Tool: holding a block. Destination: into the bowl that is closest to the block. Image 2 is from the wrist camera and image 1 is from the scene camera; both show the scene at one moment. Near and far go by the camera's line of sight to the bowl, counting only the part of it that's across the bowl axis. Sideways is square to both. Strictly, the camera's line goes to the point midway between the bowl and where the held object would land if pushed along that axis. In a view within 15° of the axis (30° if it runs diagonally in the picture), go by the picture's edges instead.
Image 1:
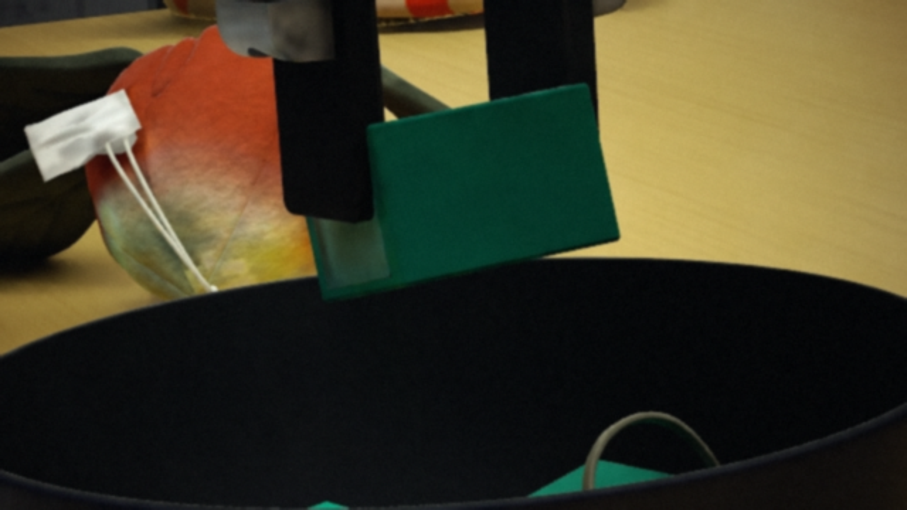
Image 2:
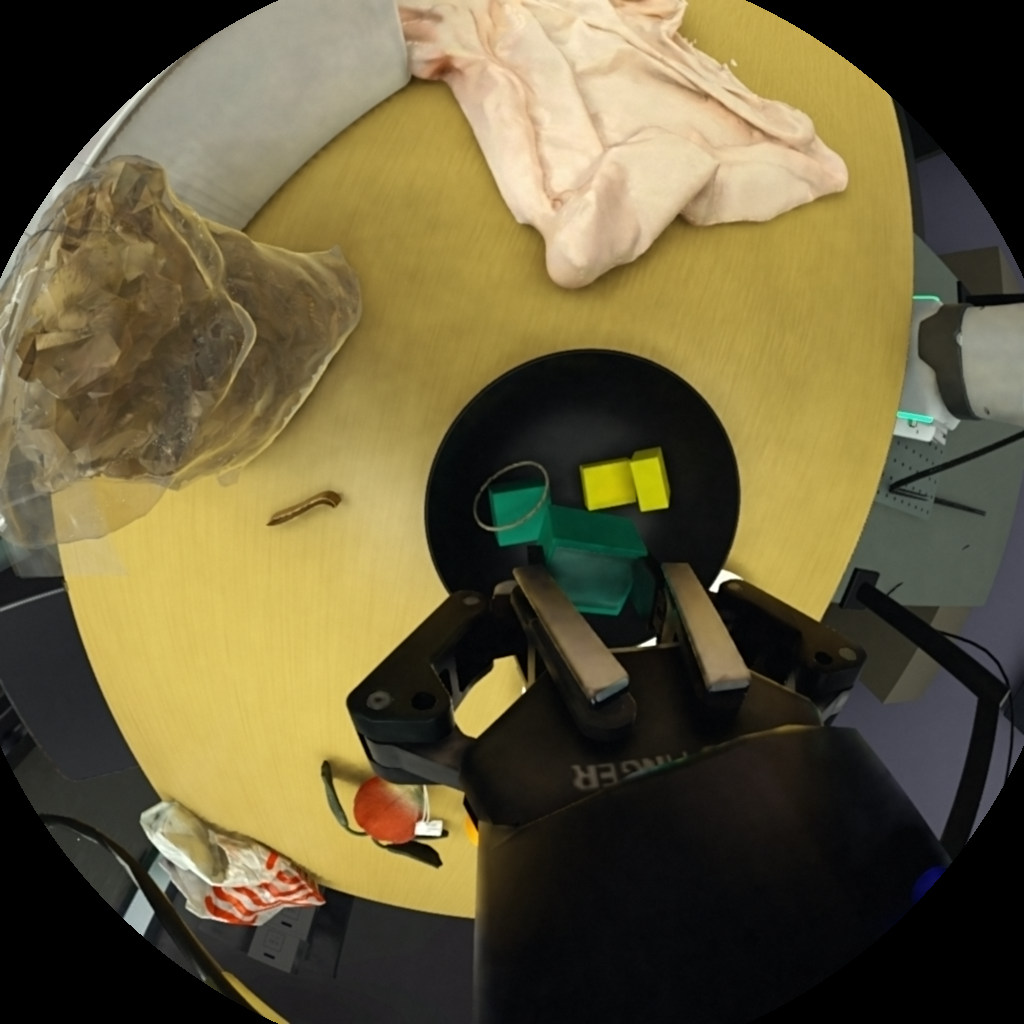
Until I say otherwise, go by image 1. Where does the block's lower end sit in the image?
(470, 272)

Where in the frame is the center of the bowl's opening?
(447, 366)

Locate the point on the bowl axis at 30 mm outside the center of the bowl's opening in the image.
(434, 189)

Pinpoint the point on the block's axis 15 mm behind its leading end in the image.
(451, 185)

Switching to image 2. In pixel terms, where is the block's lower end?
(579, 543)

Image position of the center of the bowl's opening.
(595, 523)

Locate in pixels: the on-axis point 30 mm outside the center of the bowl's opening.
(610, 545)

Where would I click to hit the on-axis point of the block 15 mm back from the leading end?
(584, 563)

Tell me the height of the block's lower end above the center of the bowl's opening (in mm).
13.4

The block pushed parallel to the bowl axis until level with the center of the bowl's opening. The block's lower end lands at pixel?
(575, 533)

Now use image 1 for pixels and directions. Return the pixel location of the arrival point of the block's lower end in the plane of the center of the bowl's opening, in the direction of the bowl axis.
(476, 350)

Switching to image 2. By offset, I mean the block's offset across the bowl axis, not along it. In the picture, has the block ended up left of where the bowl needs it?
Yes

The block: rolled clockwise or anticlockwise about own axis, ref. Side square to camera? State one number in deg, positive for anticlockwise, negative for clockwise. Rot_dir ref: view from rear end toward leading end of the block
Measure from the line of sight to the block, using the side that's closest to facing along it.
-28

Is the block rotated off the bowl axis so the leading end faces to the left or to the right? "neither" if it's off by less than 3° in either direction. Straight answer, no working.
right

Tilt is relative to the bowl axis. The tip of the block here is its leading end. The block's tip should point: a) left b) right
a

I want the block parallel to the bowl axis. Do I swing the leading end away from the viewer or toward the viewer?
away

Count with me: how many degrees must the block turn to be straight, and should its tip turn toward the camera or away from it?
12 degrees, away from the camera.

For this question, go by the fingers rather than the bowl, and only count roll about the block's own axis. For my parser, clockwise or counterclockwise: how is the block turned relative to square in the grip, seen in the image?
clockwise

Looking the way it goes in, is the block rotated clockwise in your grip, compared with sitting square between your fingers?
Yes
